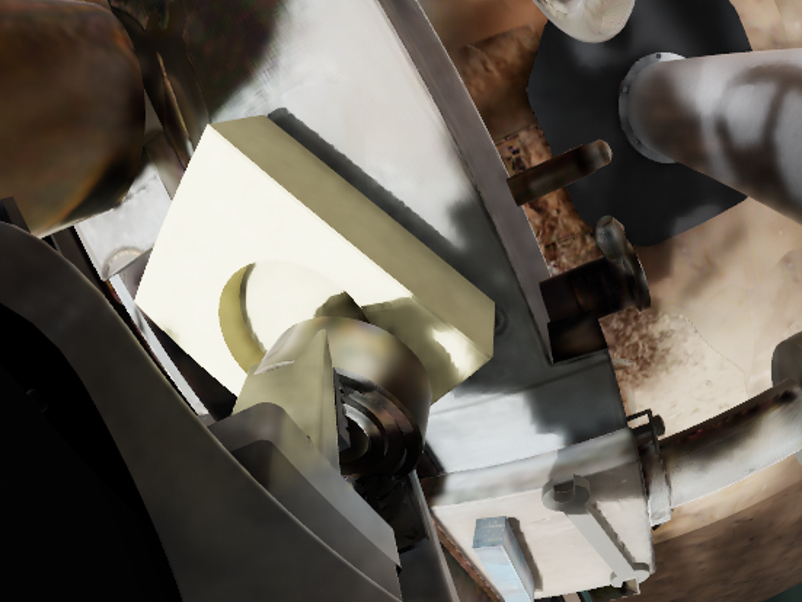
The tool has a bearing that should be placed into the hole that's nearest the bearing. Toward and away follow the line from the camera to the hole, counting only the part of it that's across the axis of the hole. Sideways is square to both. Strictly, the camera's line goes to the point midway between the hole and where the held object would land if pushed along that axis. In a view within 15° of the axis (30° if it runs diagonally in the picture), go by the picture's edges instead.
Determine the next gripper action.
Swing the bearing's tail end 3.5° left, pivoting on its leading end. Move the bearing 21.2 mm left. Then push it straight in.
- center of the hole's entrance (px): [292, 341]
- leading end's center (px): [347, 385]
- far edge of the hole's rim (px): [265, 390]
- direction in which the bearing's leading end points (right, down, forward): [0.21, -0.33, 0.92]
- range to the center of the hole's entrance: 13.0 cm
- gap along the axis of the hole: 3.1 mm
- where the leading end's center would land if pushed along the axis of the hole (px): [351, 379]
